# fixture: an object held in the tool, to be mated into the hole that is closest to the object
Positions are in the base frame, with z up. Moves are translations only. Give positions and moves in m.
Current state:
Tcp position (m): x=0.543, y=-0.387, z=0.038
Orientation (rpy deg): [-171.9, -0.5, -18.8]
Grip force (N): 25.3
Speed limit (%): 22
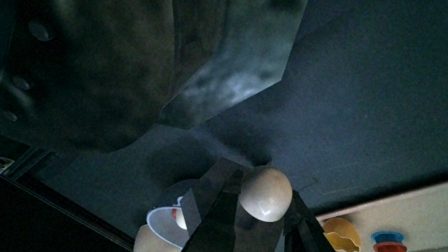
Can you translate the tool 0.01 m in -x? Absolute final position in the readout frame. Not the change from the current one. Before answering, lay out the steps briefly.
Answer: Now at x=0.543, y=-0.387, z=0.038
Move by x=-0.010, y=0.000, z=0.000
x: 0.543 - 0.010 = 0.533
y: -0.387 + 0.000 = -0.387
z: 0.038 + 0.000 = 0.038
Answer: x=0.533, y=-0.387, z=0.038
